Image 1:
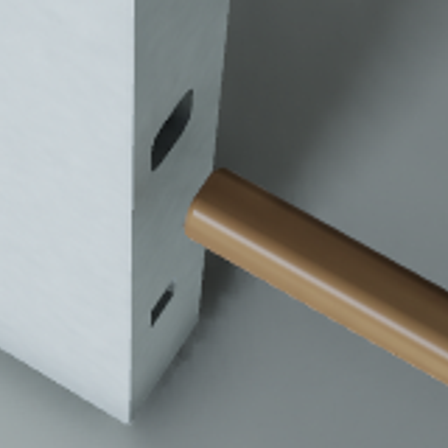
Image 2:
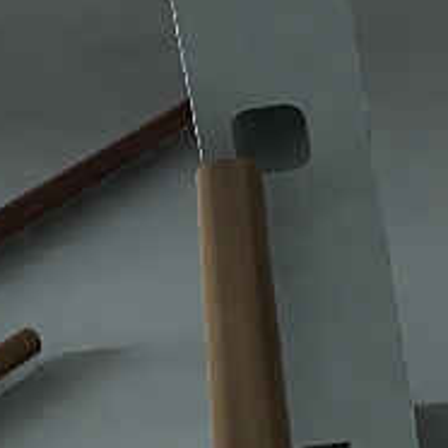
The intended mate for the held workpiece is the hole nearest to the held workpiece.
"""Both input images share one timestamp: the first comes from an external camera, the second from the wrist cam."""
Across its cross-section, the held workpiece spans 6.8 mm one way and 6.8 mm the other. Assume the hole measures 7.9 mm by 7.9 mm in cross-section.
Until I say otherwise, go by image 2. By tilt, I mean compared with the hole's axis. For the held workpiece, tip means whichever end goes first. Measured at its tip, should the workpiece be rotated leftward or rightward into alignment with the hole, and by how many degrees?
Rightward, 2°

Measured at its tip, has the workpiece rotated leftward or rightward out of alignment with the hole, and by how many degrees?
Leftward, 2°

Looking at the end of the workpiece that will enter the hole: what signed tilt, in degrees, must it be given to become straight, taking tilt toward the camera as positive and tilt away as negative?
-4°

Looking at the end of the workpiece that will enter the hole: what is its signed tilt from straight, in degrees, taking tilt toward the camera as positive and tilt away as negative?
4°

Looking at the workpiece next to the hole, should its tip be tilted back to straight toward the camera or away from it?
Its tip should be tilted back away from the camera.

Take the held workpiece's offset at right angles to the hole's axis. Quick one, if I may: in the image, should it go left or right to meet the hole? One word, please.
right

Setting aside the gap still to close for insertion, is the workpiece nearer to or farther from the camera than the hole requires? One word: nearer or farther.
farther

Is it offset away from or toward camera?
Away

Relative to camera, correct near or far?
Near
